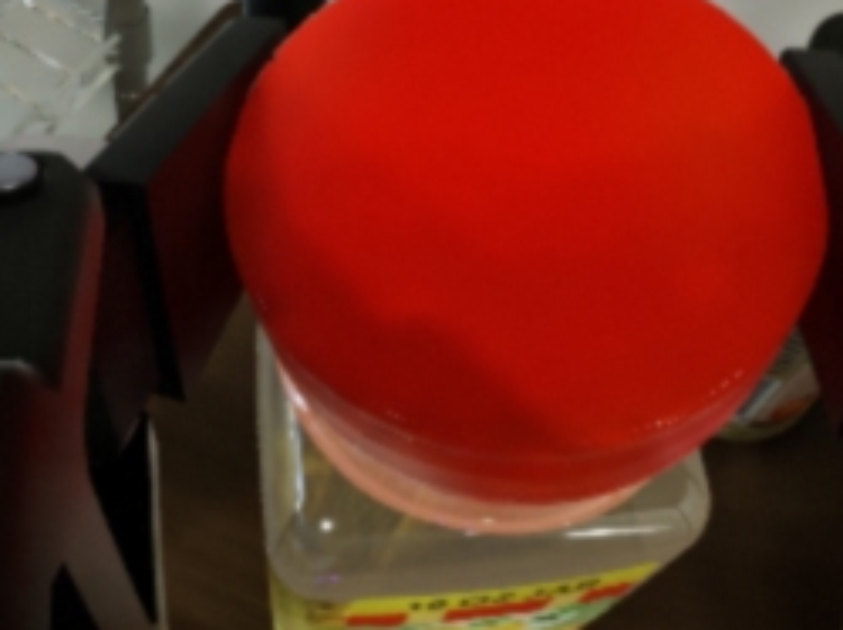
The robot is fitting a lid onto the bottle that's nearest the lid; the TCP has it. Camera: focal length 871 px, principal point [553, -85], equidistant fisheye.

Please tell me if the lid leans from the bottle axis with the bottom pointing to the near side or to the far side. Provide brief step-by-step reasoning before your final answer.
Bottom at [523, 252]
20 mm back along its center line: [530, 145]
If it were straight, that would be at [572, 124]
The difference has a component of 30.3 px to the near side
At about 7.73 px/mm, that's 30.3 / 7.73 = 3.9 mm
Its tail end leans asin(3.9 / 20) = 11° that way, so its bottom points to the far side
Answer: far side
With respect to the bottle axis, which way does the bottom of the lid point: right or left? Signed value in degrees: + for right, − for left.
8
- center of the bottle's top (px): [493, 329]
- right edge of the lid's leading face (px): [777, 318]
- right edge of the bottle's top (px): [698, 397]
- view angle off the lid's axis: 28°
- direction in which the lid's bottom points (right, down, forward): [-0.05, 0.77, 0.64]
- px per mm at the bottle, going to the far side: 6.8
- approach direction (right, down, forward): [-0.24, 0.83, 0.50]
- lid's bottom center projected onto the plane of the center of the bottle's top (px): [492, 333]
